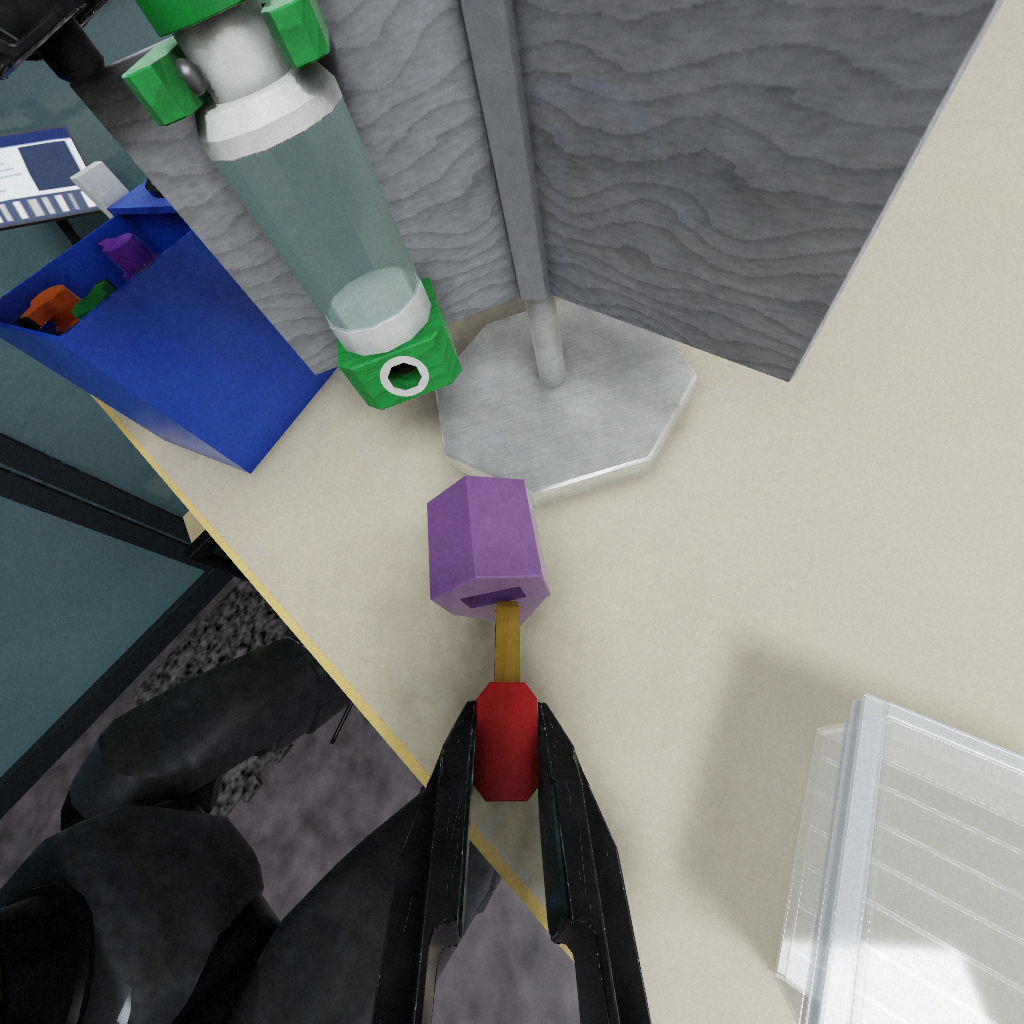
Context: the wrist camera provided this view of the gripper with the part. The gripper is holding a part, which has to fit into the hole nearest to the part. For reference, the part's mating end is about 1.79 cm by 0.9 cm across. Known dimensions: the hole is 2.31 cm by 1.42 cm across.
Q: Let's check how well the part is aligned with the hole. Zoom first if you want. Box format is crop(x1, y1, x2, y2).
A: crop(380, 550, 630, 800)
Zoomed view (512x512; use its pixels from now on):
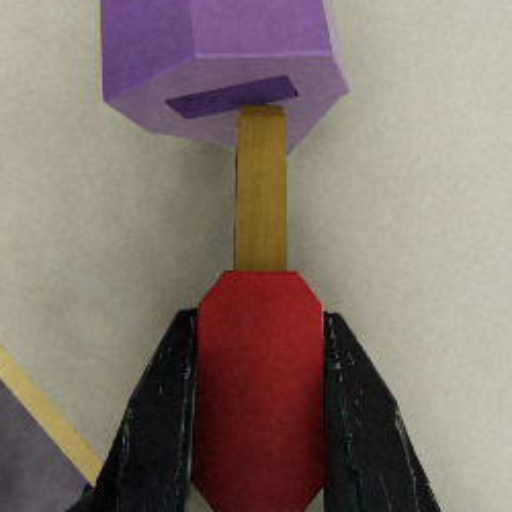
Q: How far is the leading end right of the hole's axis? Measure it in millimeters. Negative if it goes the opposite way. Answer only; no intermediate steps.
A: 4.9
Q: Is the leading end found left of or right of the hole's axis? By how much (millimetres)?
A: Right, 4.9 mm
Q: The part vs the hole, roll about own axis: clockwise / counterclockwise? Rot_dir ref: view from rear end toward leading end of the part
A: Clockwise
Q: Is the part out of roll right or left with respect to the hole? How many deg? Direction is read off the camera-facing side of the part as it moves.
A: Right, 16°
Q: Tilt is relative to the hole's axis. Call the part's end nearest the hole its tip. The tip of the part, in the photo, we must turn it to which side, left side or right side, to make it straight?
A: left
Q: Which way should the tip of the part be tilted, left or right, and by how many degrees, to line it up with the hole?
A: Left, 8 degrees
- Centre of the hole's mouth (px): (233, 98)
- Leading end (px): (261, 105)
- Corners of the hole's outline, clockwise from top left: (162, 100), (286, 74), (300, 96), (186, 119)
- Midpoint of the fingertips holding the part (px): (258, 316)
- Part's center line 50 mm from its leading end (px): (258, 425)
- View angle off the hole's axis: 72°
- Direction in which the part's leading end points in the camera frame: [0.00, -0.87, 0.50]
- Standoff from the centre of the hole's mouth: 2.2 mm
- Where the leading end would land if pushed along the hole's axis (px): (259, 94)
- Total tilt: 8°
